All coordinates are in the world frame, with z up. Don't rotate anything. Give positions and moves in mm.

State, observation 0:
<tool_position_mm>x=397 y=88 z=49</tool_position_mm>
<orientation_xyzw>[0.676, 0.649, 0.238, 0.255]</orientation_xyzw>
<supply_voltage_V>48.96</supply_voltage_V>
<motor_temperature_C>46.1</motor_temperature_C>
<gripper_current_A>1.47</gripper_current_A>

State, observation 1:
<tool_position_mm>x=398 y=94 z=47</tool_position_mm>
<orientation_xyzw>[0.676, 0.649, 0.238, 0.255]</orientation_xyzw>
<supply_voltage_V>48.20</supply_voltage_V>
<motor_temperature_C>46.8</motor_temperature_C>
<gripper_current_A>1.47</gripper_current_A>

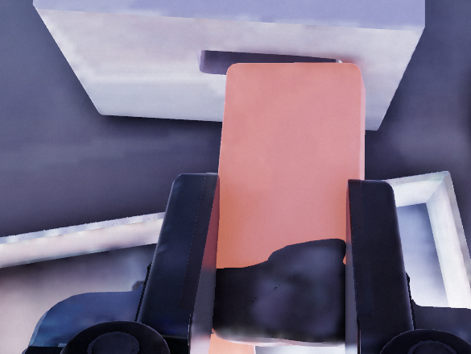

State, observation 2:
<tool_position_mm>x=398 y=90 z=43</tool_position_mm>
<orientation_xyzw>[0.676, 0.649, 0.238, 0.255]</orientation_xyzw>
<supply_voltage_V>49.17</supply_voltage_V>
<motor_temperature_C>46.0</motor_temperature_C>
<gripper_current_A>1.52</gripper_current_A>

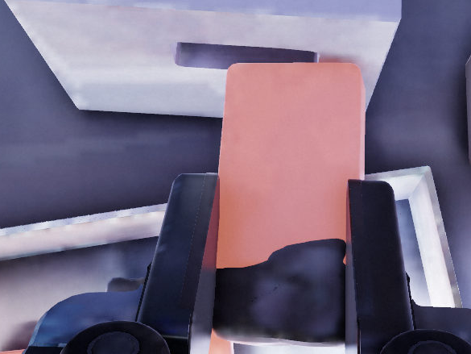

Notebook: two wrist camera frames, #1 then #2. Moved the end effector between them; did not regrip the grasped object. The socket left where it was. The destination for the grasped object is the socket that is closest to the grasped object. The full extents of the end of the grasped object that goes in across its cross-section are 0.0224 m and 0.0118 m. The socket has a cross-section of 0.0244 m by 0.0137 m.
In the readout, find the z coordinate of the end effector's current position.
43 mm
